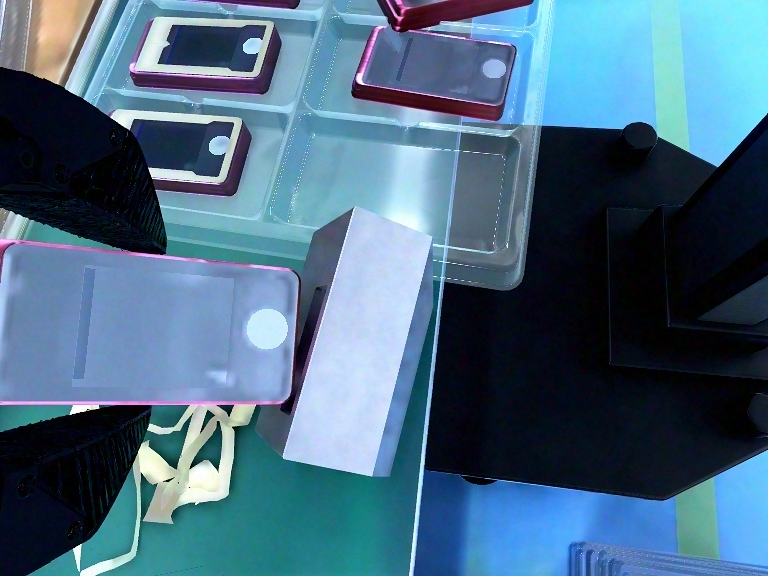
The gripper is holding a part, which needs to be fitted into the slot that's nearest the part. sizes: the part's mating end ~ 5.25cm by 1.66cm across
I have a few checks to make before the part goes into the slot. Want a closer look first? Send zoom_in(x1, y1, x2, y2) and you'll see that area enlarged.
zoom_in(0, 116, 460, 576)
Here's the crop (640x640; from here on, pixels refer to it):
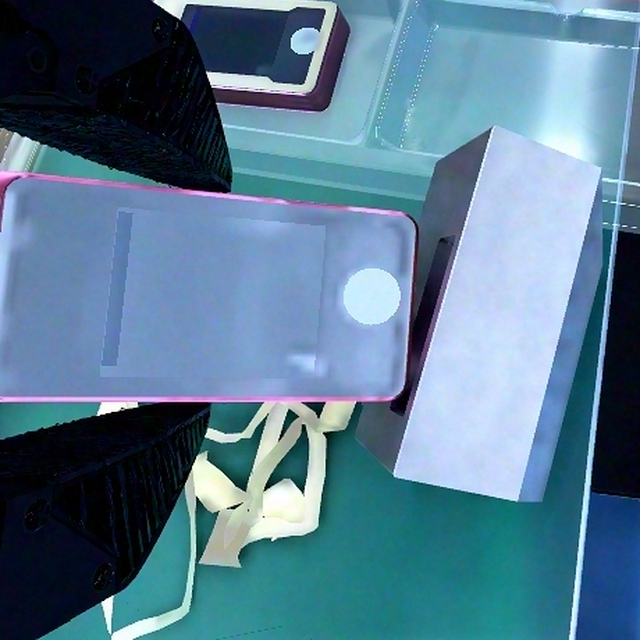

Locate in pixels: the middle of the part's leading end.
(408, 305)

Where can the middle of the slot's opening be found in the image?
(422, 322)

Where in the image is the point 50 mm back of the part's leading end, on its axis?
(219, 296)

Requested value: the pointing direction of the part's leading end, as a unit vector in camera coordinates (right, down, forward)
[0.91, 0.09, 0.40]

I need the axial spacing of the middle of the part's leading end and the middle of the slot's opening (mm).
6.0 mm

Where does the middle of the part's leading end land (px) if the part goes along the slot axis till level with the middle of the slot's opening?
(427, 311)

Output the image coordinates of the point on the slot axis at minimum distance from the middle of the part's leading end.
(403, 317)

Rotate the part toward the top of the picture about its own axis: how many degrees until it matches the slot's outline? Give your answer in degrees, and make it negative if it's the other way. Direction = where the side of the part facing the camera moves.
1

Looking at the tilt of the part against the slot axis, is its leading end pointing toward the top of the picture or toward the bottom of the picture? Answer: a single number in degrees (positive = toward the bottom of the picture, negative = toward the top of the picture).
-13

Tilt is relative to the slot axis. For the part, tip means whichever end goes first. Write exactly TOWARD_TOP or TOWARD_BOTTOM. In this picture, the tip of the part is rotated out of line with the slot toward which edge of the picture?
TOWARD_TOP
